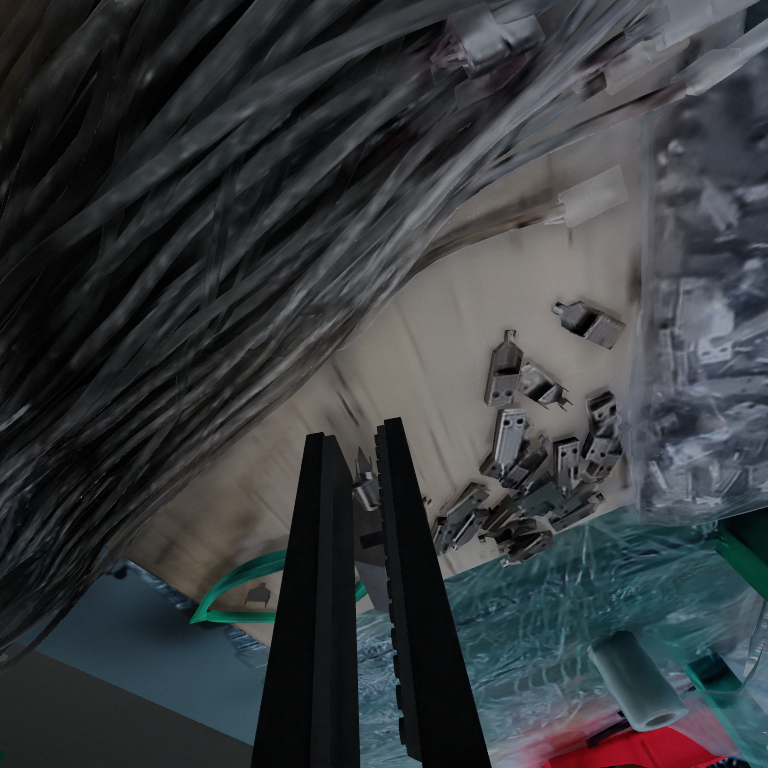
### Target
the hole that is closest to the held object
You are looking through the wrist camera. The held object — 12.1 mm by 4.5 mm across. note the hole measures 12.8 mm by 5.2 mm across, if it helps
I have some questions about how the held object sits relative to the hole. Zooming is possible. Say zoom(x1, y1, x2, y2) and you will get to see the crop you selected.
zoom(280, 340, 490, 550)
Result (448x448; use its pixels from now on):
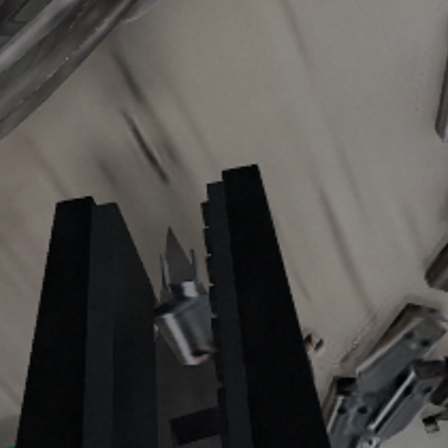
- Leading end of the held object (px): (217, 346)
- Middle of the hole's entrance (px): (208, 422)
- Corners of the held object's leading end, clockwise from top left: (179, 339), (251, 325), (256, 352), (182, 366)
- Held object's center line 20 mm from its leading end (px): (197, 305)
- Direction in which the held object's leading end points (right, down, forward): [0.14, 0.54, 0.83]
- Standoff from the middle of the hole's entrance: 11.7 mm
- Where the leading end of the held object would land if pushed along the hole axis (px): (230, 388)
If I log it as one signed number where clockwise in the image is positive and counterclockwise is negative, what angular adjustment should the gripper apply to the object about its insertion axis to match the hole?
-6°
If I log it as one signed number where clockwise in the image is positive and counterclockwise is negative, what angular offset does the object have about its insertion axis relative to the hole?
6°
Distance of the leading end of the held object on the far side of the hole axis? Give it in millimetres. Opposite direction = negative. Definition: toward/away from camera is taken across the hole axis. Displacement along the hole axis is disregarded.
4.6
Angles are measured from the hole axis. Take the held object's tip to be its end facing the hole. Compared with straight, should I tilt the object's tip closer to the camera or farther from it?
Closer to the camera.
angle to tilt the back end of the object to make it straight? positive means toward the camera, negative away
-20°
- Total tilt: 21°
